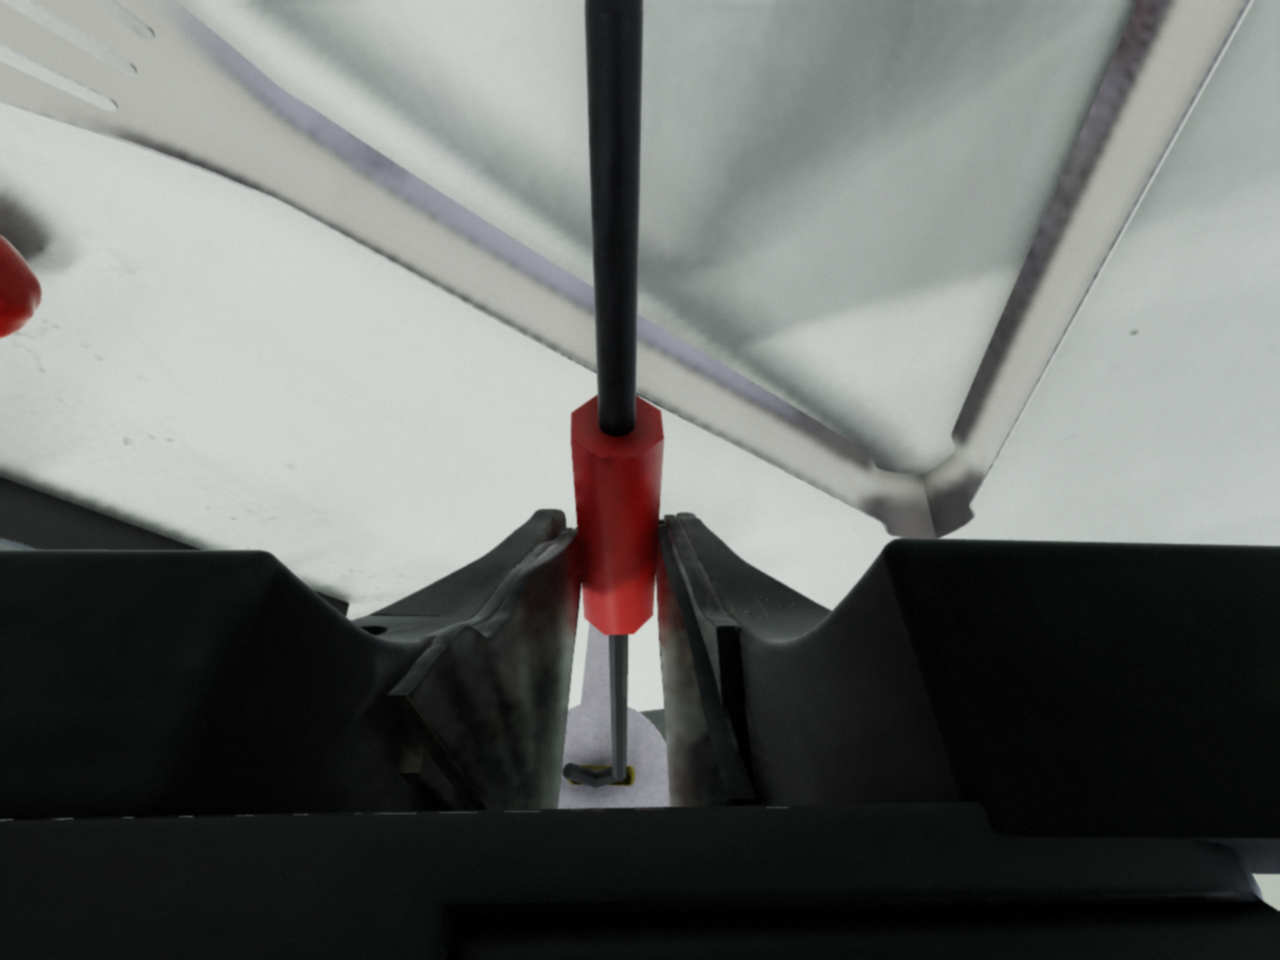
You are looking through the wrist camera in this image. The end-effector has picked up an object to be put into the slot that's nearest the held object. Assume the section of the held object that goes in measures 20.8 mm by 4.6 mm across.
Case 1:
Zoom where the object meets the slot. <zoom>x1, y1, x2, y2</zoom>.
<zoom>520, 660, 670, 810</zoom>
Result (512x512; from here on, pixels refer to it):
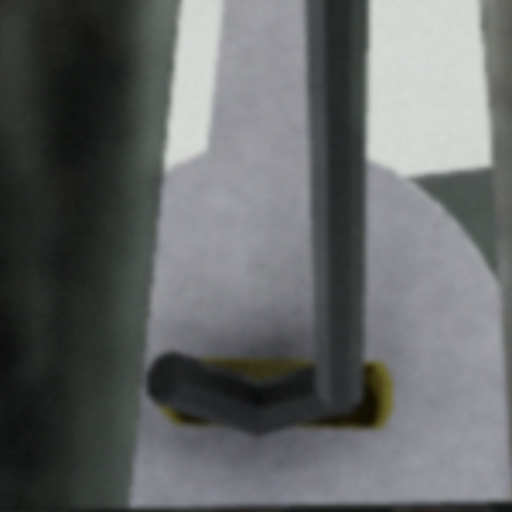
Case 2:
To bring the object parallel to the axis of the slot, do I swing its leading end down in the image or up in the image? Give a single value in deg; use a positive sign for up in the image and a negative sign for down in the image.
10
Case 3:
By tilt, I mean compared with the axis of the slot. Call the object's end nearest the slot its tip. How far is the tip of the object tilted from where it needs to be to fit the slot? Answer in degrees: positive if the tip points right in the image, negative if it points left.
+3°
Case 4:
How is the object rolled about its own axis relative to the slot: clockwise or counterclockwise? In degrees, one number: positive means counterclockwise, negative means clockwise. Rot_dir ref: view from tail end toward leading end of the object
3
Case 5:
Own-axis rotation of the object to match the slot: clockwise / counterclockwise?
clockwise
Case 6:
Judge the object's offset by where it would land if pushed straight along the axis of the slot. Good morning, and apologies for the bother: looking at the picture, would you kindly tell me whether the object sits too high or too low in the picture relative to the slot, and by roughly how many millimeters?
Too low, by 3 mm
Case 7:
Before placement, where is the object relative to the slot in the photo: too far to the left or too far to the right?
It's too far to the left.
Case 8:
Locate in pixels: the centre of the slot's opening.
(274, 393)
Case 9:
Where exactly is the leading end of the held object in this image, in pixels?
(261, 416)
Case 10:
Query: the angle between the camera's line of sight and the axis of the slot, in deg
9
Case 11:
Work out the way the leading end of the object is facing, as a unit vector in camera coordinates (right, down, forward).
[-0.02, 0.66, 0.75]
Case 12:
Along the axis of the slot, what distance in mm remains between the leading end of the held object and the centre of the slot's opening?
Unclear from nearly end-on: about 0 to 10 mm. A look from the side would settle it.
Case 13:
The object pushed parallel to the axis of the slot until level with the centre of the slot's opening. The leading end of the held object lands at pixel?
(261, 423)
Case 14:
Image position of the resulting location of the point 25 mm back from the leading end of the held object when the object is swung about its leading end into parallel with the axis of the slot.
(265, 374)
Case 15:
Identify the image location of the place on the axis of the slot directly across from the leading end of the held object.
(275, 385)
